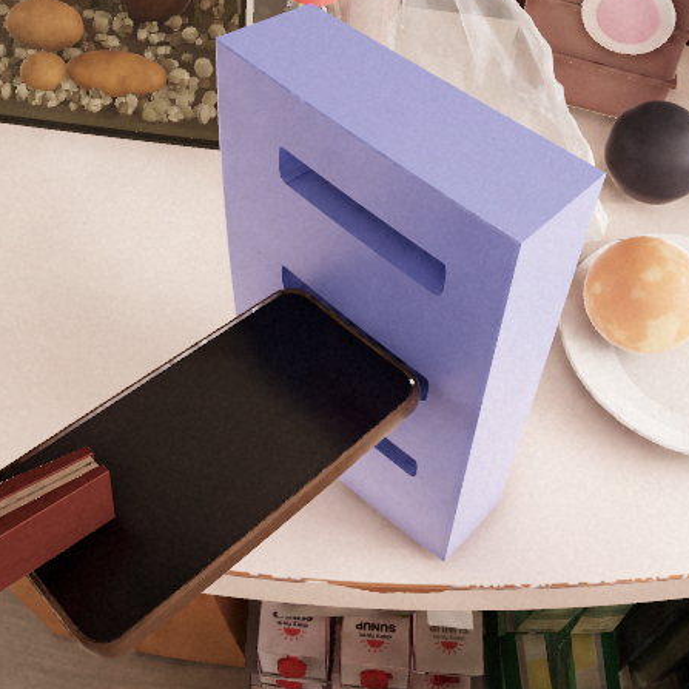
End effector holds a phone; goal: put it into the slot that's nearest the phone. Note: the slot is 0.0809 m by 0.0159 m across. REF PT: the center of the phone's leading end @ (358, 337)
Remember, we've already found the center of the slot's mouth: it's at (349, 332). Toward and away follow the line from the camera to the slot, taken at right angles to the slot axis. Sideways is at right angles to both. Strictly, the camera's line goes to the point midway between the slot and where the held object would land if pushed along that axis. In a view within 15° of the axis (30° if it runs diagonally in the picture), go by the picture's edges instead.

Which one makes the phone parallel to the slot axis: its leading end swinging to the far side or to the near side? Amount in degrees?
near side, 1 degree

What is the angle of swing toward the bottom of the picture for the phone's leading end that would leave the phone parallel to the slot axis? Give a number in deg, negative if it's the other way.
-1

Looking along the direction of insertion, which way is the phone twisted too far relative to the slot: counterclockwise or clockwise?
counterclockwise

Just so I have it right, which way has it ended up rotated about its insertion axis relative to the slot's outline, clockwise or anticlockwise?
Anticlockwise

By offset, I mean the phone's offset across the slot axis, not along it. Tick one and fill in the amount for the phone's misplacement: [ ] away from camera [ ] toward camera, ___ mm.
Toward camera, 5 mm

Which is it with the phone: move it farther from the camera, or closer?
Move it farther from the camera, 5 mm.
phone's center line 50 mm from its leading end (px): (262, 408)
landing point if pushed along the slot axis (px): (359, 336)
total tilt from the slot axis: 1 degree
